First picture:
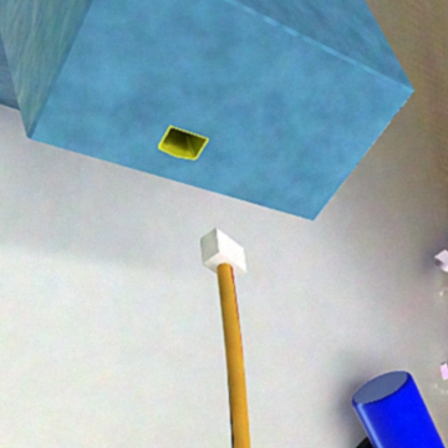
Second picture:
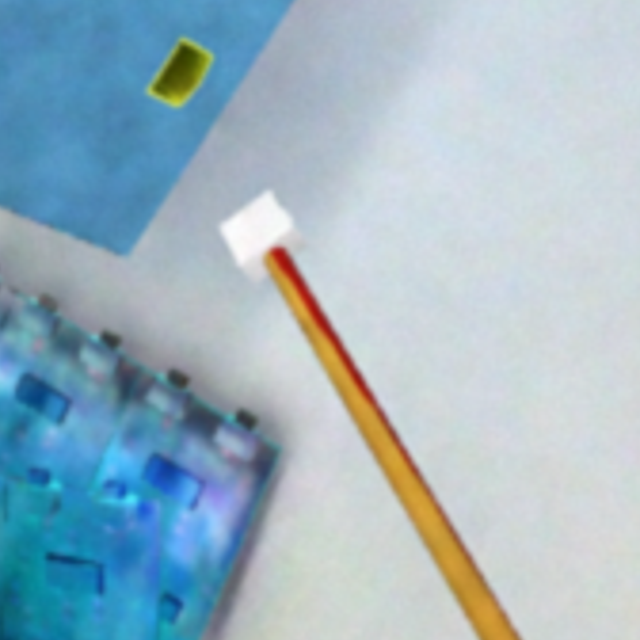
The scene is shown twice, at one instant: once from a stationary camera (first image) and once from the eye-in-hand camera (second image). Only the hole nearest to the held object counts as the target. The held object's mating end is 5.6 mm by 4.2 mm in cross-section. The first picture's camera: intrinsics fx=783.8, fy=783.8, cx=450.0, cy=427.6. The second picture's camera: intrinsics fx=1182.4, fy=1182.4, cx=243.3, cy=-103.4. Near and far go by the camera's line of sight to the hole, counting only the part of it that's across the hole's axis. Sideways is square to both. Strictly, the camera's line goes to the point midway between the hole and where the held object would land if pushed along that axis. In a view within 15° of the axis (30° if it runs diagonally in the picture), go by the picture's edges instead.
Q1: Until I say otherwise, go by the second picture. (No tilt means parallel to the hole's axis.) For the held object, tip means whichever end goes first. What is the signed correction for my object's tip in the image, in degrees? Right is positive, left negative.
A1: -9°

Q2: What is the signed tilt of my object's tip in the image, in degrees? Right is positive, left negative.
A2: 9°

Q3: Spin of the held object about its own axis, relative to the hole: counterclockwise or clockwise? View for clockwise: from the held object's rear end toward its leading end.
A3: Clockwise

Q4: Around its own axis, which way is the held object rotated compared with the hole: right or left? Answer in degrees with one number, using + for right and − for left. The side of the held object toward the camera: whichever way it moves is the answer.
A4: 19
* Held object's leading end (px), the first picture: (220, 243)
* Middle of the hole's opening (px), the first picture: (182, 144)
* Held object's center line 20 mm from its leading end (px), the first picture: (243, 343)
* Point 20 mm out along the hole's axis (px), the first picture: (214, 232)
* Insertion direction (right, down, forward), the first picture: [-0.39, -0.84, 0.39]
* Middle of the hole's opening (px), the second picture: (182, 74)
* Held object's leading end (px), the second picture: (252, 217)
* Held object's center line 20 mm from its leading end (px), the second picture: (345, 381)
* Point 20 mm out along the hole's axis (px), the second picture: (269, 157)
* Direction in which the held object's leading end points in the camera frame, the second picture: [-0.35, -0.39, 0.85]
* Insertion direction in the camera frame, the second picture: [-0.47, -0.28, 0.83]
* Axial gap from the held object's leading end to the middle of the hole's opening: 28.1 mm
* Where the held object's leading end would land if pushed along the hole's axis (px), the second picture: (130, 86)
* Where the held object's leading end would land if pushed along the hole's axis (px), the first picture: (173, 114)

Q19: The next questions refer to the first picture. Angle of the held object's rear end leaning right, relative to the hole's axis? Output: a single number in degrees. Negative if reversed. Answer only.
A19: -5

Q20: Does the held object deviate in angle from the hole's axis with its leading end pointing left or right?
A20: Right
